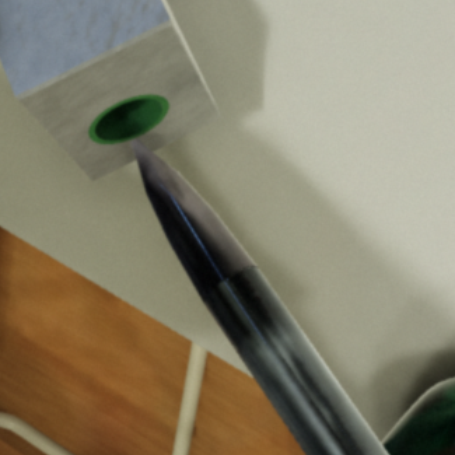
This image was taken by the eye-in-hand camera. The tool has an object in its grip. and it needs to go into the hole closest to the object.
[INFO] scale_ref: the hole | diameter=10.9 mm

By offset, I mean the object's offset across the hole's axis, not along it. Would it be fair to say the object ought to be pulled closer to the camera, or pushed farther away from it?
pushed

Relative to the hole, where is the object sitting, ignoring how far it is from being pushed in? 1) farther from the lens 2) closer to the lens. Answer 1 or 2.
2

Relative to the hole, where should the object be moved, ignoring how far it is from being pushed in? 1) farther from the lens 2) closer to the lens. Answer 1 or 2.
1

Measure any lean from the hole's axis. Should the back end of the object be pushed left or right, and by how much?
Left, 9°
